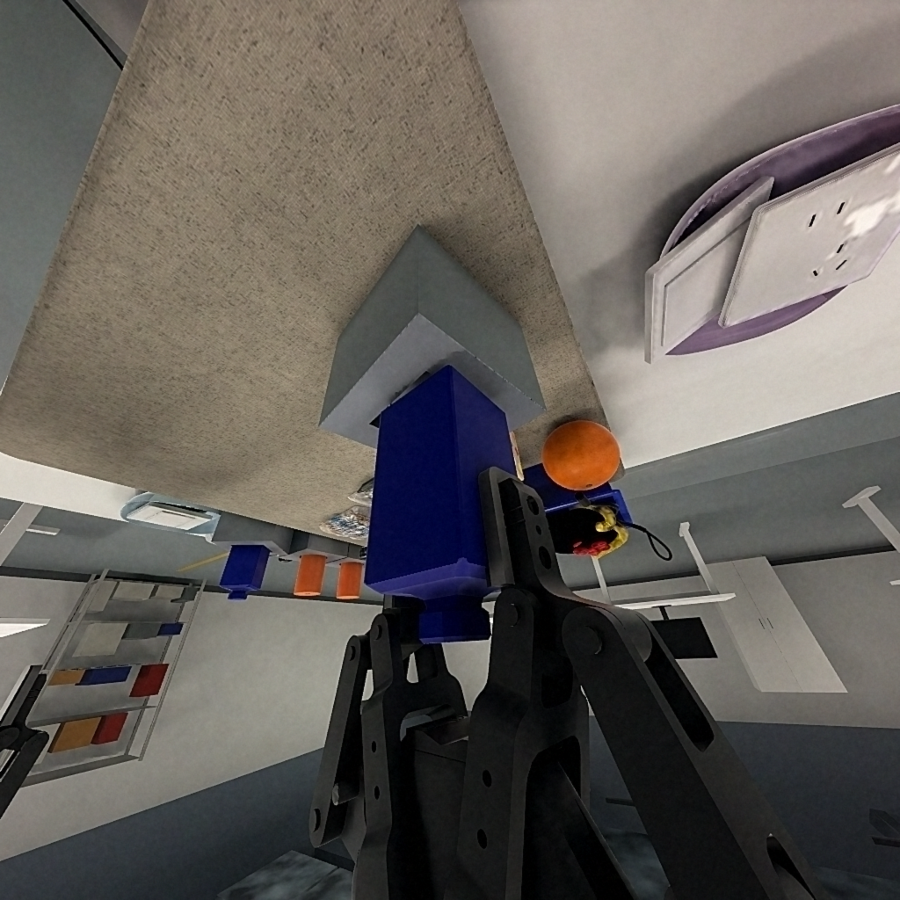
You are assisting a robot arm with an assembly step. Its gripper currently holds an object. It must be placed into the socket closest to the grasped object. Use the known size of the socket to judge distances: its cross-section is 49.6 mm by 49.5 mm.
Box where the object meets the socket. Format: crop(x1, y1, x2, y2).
crop(260, 240, 800, 780)
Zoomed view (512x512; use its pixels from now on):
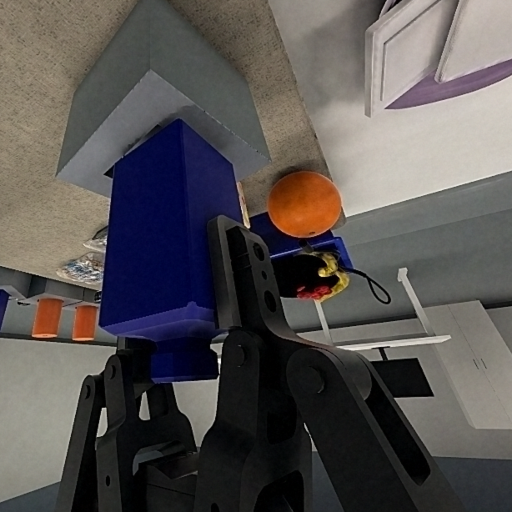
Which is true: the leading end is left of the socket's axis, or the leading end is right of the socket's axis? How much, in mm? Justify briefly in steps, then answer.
Leading end at [174, 163], socket at [163, 170]
Gap along the axis ≈ 6.8 mm
Pushed straight in, it lands at [174, 153]
Its miss has a component of 11.0 px right
Scale that way ≈ 1.81 px/mm
Offset = 11.0 / 1.81 = 6.1 mm
Answer: 6.1 mm right
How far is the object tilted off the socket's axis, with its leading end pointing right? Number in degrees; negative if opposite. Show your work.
Leading end at [174, 163]
50 mm back along its center line: [179, 254]
If it were straight, that would be at [180, 254]
The difference has a component of 0.9 px left
At about 2.36 px/mm, that's 0.9 / 2.36 = 0.4 mm
Its tail end leans asin(0.4 / 50) = 0° that way
Answer: 0
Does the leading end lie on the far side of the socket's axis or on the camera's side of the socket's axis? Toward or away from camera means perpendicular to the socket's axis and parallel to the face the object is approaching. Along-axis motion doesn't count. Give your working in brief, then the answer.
Leading end at [174, 163], socket at [163, 170]
Gap along the axis ≈ 6.8 mm
Pushed straight in, it lands at [174, 153]
Its miss has a component of 16.1 px towards the camera
Scale that way ≈ 1.18 px/mm
Offset = 16.1 / 1.18 = 13.6 mm
Answer: Camera's side
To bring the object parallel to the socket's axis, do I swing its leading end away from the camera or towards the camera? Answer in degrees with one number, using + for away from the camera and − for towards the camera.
0
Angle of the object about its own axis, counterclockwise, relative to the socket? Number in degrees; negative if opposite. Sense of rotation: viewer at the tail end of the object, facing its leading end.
-6
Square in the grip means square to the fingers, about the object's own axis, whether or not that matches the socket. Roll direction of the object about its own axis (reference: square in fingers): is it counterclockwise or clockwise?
Clockwise
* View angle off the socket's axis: 51°
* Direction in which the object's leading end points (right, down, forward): [-0.05, -0.84, 0.55]
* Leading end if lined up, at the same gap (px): [164, 179]
